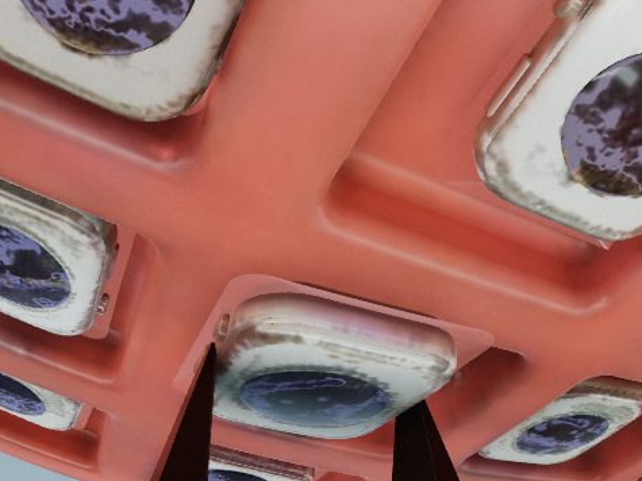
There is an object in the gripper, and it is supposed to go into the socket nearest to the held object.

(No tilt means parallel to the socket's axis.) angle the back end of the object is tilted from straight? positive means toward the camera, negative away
-6°
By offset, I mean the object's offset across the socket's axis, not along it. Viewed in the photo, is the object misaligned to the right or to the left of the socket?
Left
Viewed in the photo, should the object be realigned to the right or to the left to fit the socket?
Right
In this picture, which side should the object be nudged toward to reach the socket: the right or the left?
It should be nudged toward the right.
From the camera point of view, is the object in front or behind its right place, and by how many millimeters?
In front, 21.0 mm
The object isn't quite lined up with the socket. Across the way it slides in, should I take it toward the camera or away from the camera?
away
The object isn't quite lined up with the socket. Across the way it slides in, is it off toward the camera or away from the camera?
toward
